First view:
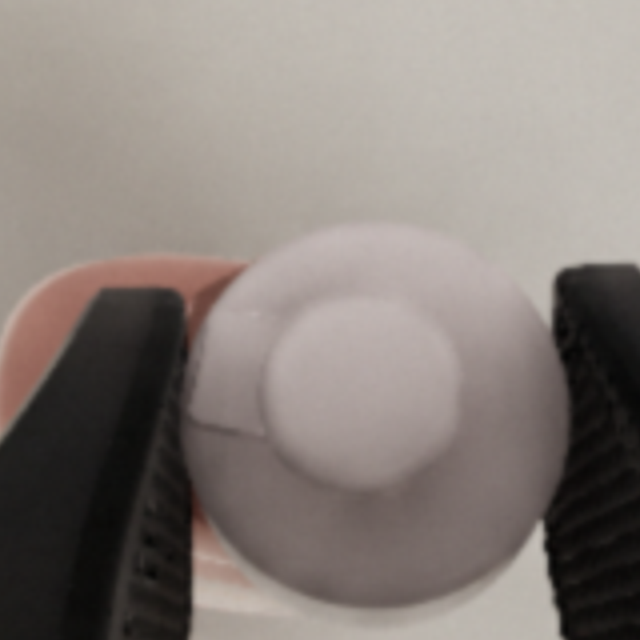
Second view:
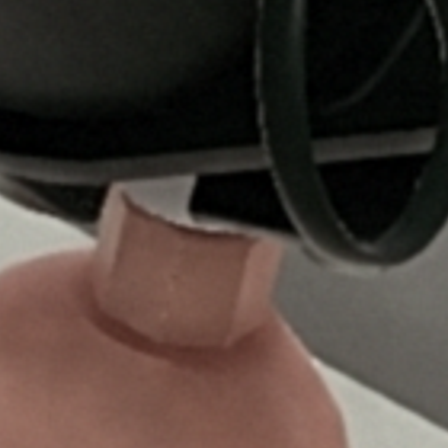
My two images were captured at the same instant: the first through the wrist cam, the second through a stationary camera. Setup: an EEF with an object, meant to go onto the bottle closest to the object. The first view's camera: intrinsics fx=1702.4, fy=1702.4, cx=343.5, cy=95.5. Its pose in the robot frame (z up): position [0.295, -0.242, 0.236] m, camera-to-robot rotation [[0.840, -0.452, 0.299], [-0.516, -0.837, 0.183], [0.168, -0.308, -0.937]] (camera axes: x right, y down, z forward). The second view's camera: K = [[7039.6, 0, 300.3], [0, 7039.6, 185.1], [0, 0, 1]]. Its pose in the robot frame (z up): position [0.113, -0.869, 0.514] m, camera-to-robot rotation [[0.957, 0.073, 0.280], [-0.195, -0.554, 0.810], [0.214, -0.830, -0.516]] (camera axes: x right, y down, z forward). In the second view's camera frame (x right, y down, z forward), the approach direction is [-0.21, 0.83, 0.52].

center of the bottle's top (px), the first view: (303, 372)
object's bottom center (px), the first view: (372, 448)
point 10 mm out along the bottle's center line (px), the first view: (323, 350)
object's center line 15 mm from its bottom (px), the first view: (375, 400)
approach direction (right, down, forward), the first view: [-0.17, 0.31, 0.94]
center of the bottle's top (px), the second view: (202, 195)
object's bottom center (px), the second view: (229, 188)
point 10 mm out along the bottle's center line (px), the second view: (221, 120)
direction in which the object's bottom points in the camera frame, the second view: [-0.08, 0.91, 0.40]
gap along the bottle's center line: 6.0 mm
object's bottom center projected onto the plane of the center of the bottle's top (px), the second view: (217, 233)
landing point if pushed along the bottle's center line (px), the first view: (357, 457)
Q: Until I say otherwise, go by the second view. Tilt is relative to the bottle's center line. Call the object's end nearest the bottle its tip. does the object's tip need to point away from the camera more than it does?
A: yes
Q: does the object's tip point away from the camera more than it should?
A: no
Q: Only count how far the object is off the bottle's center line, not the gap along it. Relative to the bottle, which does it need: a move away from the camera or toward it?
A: away
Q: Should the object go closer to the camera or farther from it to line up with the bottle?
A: Farther
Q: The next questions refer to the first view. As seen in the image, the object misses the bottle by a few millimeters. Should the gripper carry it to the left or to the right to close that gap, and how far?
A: To the left, 4.2 mm
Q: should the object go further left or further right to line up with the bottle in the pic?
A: further left
